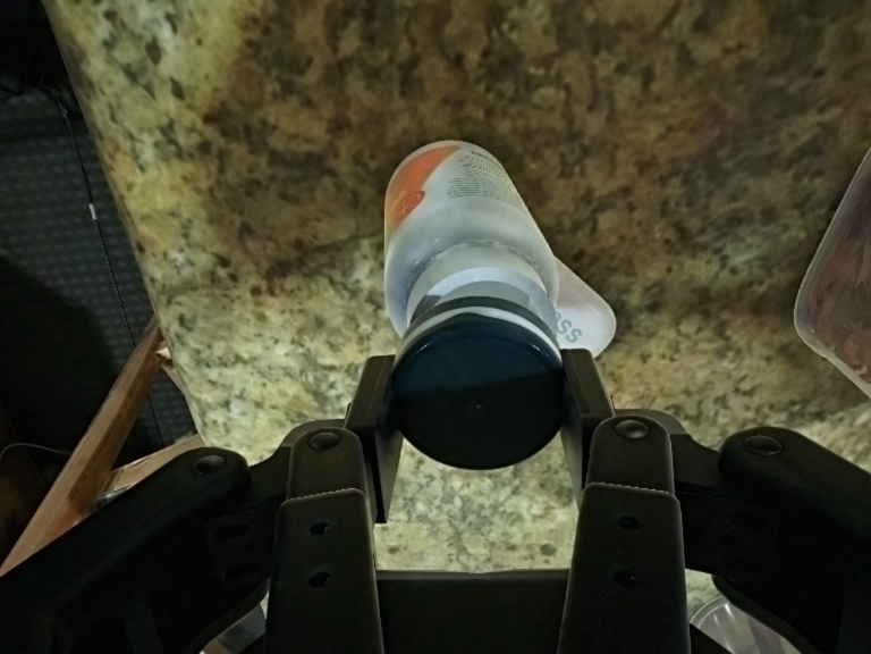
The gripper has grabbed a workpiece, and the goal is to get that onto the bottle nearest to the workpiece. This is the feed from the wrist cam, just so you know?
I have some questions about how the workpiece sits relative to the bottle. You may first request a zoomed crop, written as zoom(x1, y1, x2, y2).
zoom(270, 170, 610, 510)
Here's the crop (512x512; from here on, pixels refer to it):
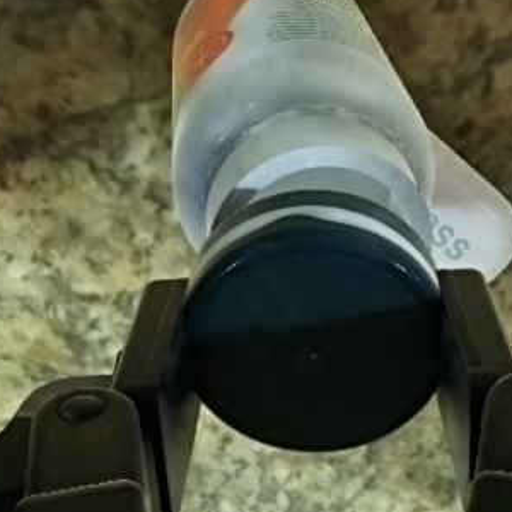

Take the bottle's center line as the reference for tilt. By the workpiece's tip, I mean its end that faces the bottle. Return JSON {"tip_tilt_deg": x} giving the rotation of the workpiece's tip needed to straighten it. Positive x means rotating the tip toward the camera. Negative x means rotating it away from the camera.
{"tip_tilt_deg": 2}

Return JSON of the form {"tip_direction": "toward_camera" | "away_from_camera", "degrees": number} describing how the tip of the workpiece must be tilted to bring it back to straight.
{"tip_direction": "toward_camera", "degrees": 2}

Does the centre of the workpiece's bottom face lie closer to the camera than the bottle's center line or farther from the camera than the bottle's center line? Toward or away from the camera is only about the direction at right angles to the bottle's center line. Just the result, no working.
farther

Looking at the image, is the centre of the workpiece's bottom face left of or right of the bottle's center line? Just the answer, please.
left

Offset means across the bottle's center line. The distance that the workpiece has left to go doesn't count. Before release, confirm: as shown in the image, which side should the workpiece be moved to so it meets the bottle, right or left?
Right

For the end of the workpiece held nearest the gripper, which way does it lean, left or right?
left

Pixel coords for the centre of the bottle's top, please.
[321, 249]

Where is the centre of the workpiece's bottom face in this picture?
[313, 300]

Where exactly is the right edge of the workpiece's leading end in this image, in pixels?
[440, 280]

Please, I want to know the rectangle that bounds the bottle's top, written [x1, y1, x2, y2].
[208, 146, 432, 341]

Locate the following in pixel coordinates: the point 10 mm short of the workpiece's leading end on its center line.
[313, 337]

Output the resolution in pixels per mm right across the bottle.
5.9

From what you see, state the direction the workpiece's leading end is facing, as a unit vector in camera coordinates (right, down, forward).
[0.06, -0.50, 0.87]

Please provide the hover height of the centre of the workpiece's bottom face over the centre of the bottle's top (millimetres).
10.8

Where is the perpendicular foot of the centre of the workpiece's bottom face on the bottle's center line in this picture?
[329, 285]

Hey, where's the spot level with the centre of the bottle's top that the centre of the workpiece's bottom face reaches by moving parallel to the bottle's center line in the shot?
[305, 264]

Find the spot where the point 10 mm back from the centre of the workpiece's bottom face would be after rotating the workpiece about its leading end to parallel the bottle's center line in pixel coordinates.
[320, 337]

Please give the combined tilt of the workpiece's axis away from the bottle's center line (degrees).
7
